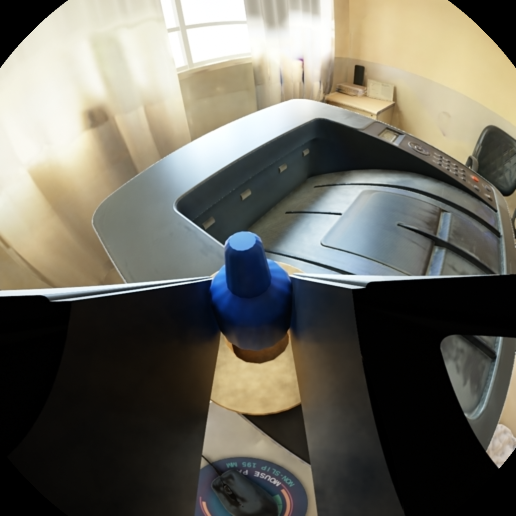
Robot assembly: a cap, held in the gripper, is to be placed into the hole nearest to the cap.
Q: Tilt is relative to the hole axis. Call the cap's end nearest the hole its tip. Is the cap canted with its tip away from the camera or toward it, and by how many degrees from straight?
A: Tip toward the camera, 5°
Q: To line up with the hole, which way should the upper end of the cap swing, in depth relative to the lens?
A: Toward the lens
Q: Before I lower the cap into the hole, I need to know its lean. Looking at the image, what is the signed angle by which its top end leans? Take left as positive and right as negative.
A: -2°
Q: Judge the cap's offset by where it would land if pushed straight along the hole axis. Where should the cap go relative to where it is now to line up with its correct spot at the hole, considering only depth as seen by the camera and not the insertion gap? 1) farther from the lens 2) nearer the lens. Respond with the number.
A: 1
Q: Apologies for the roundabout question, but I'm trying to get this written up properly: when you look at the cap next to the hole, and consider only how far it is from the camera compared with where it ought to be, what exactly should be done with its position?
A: Move it farther from the camera
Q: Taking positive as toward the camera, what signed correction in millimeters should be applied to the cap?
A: -2.3 mm
